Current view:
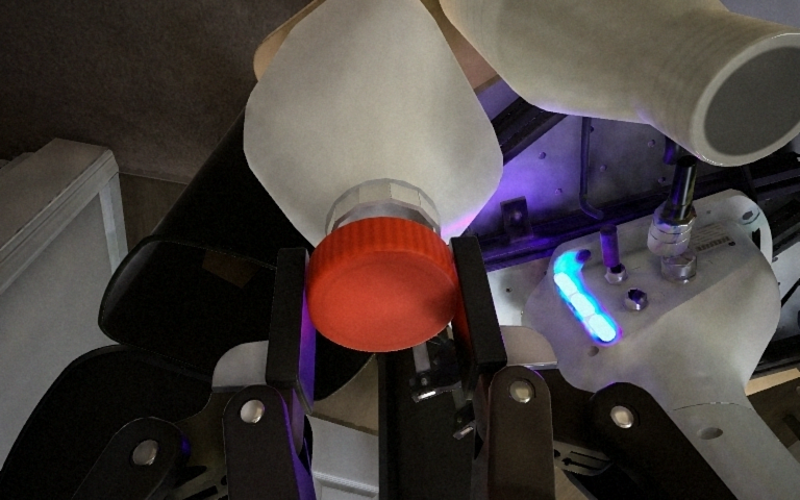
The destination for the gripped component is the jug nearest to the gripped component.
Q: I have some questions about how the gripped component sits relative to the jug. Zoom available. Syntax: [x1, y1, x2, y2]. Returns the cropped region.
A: [240, 140, 490, 390]
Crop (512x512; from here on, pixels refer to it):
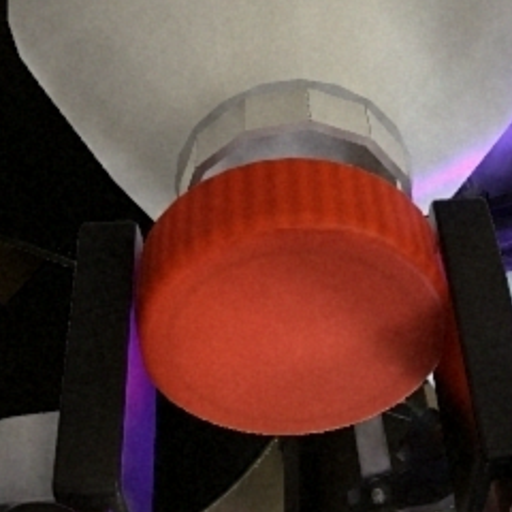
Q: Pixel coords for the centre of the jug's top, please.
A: [299, 225]
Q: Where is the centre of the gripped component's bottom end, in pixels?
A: [290, 270]
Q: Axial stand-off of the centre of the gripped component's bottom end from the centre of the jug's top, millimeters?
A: 10.3 mm
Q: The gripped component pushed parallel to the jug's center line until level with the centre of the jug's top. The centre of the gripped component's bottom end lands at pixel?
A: [287, 226]
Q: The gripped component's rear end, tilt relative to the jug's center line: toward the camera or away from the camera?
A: away
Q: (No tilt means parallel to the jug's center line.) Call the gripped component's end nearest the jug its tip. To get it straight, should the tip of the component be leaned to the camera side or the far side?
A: Lean it 5° to the far side.
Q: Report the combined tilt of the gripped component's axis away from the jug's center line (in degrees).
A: 5°
